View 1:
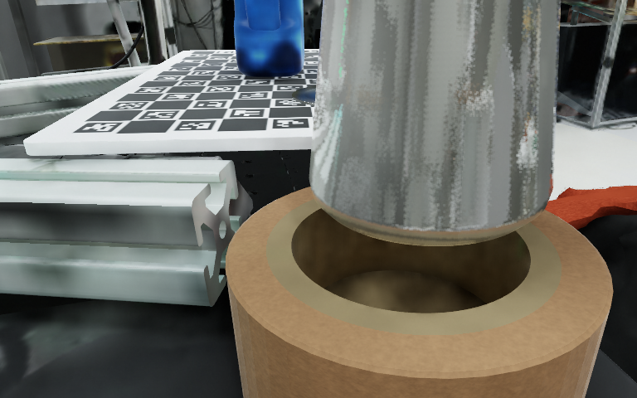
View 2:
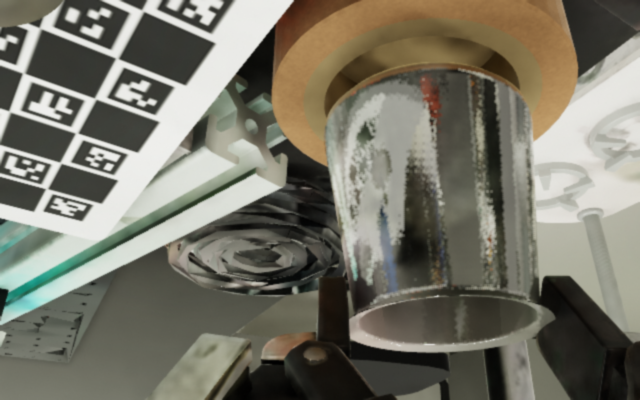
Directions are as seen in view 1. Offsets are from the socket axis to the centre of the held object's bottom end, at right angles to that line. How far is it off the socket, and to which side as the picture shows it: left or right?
4.1 mm to the right
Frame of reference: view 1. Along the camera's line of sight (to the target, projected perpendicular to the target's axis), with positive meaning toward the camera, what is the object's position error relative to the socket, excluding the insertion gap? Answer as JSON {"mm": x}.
{"mm": -6.1}
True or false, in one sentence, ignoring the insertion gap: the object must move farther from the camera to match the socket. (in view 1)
False, it must not move farther from the camera.
